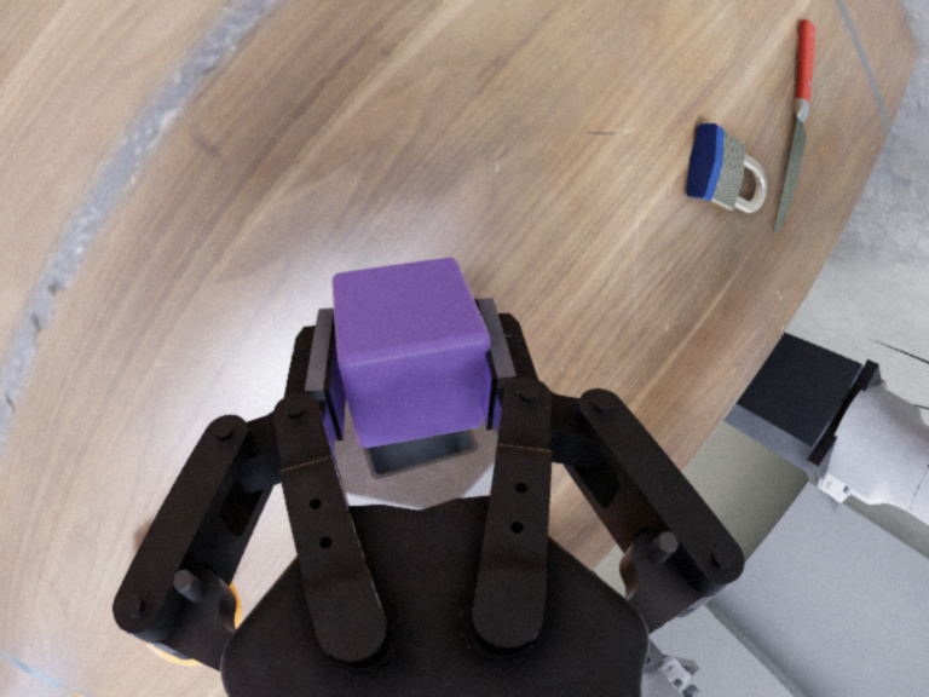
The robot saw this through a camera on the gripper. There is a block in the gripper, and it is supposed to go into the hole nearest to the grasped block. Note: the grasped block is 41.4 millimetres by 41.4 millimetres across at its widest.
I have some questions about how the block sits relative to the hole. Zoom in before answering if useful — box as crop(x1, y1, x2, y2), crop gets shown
crop(270, 270, 600, 600)
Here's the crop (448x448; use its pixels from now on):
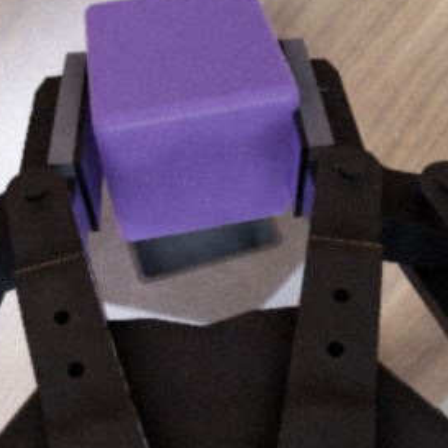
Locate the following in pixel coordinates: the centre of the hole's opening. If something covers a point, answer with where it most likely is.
x=191, y=204
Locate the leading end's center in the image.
x=191, y=167
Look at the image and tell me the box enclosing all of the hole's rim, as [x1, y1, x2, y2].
[112, 139, 278, 279]
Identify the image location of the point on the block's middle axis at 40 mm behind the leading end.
x=182, y=46
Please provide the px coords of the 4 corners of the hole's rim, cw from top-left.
x=112, y=170, x=233, y=139, x=278, y=241, x=144, y=279
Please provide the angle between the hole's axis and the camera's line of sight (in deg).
33.7 degrees
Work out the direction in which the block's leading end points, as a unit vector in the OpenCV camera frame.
[-0.03, 0.71, 0.70]
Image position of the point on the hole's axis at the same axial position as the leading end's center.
x=186, y=128
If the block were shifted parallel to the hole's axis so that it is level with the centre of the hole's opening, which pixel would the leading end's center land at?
x=197, y=240
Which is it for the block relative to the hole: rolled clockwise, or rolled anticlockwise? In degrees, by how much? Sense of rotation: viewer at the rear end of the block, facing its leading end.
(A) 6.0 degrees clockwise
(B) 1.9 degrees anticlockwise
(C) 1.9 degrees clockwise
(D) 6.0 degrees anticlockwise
A
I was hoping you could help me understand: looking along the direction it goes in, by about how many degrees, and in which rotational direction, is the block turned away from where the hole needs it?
6.0° clockwise
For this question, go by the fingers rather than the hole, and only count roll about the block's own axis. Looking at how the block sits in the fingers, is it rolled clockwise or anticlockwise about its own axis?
Anticlockwise
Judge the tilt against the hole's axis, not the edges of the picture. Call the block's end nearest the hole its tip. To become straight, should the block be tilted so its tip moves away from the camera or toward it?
It should be tilted so its tip moves away from the camera.
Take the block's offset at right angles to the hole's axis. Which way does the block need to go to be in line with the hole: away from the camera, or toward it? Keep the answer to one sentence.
It needs to go away from the camera.
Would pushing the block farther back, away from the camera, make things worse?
No
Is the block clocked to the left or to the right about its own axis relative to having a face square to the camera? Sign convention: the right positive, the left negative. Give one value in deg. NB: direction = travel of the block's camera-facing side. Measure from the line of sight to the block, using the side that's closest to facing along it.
6.5
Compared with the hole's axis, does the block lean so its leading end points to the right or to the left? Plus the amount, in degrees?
Right, 0.7 degrees
